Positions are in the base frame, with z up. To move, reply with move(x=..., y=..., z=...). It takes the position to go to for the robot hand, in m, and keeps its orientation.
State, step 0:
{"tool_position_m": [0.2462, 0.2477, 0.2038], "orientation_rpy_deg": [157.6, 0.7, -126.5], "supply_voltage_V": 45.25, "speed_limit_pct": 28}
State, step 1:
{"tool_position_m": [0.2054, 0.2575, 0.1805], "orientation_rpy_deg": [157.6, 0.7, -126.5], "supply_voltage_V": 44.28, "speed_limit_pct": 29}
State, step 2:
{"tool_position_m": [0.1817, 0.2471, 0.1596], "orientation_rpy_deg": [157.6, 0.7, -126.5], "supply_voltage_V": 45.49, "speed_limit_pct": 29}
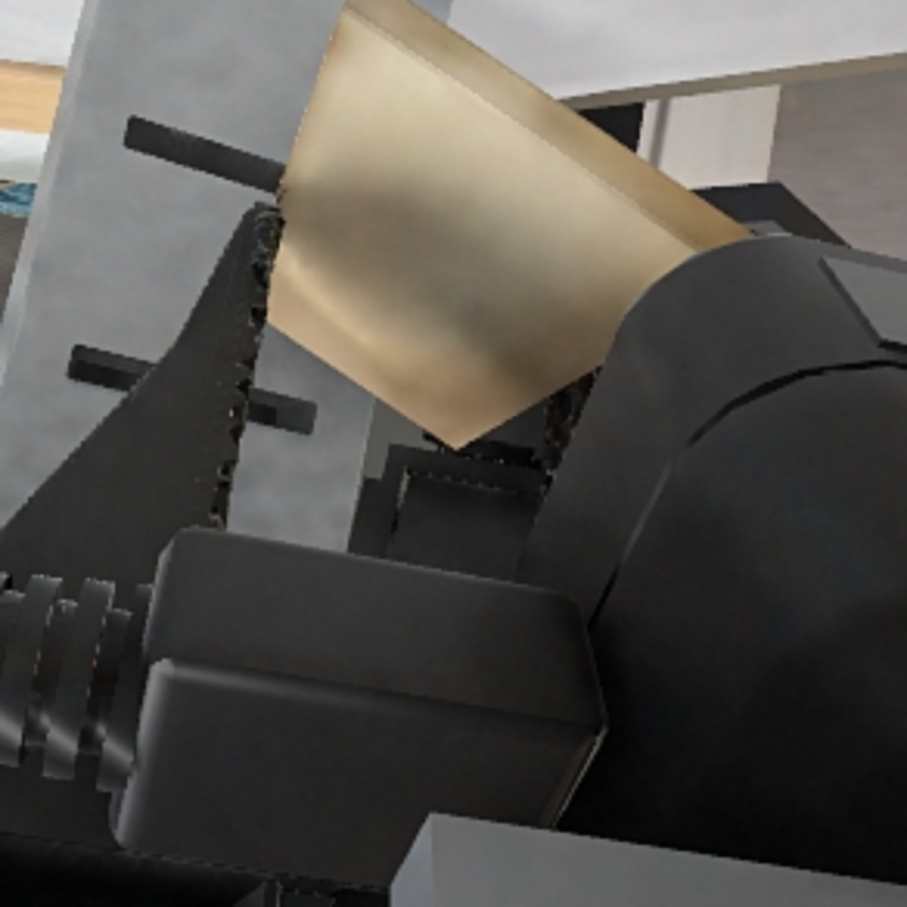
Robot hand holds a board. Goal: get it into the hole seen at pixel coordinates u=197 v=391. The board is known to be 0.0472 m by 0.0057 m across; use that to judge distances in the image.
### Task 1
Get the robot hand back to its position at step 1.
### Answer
move(x=0.2054, y=0.2575, z=0.1805)
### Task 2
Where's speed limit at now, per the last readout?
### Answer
29%
